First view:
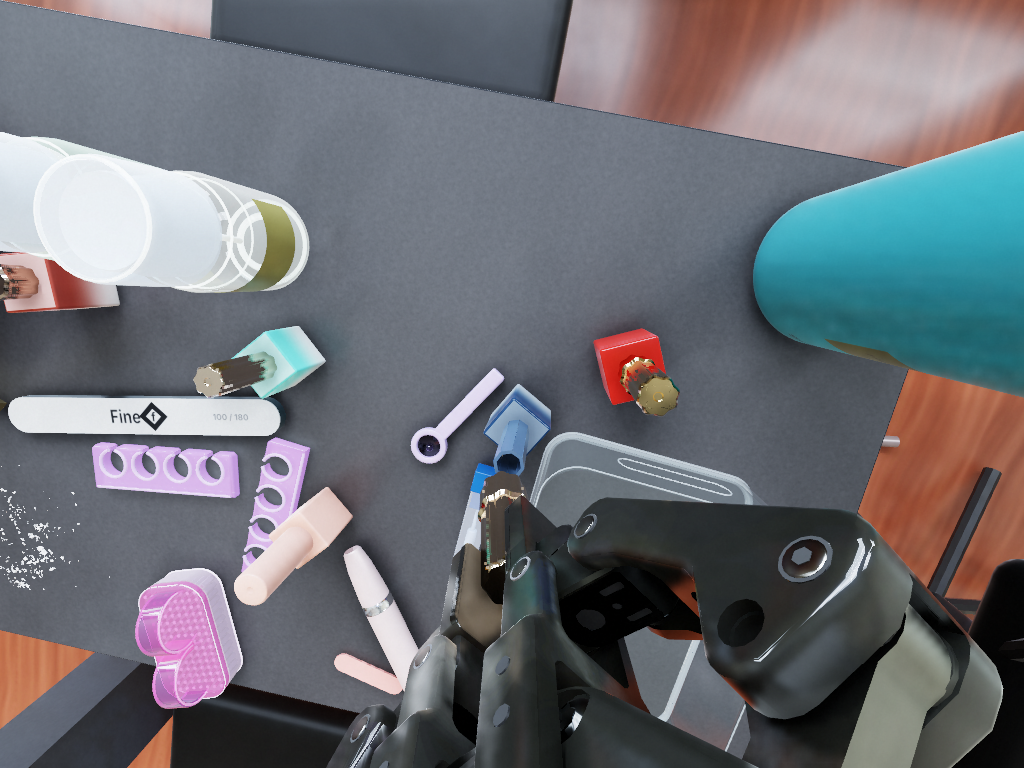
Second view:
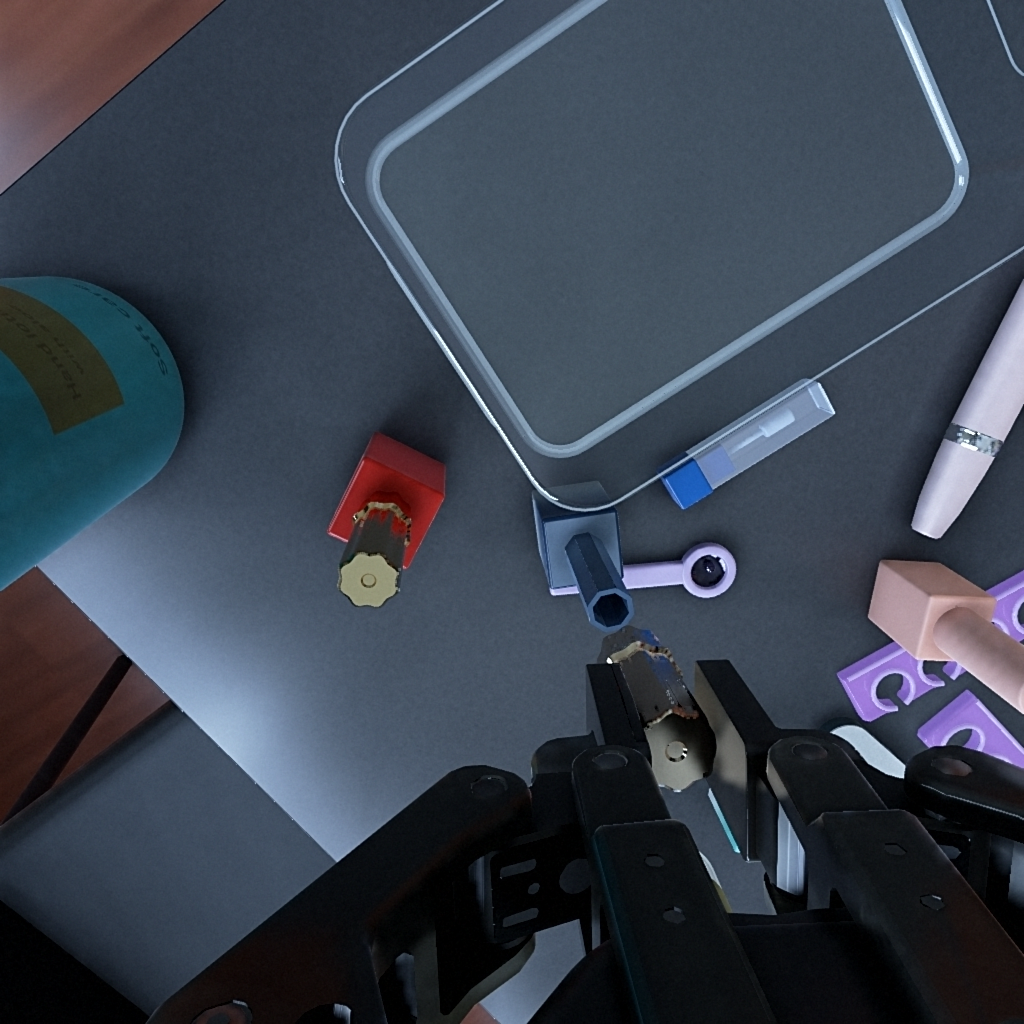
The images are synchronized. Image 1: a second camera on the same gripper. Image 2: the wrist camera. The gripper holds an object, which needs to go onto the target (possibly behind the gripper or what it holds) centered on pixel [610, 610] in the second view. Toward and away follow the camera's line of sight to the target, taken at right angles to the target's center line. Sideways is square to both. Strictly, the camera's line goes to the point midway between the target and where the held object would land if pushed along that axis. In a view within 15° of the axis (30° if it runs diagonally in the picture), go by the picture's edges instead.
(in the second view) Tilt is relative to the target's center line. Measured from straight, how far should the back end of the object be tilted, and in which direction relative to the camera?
9°, away from the camera
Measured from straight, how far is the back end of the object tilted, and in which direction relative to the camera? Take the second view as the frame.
9°, toward the camera
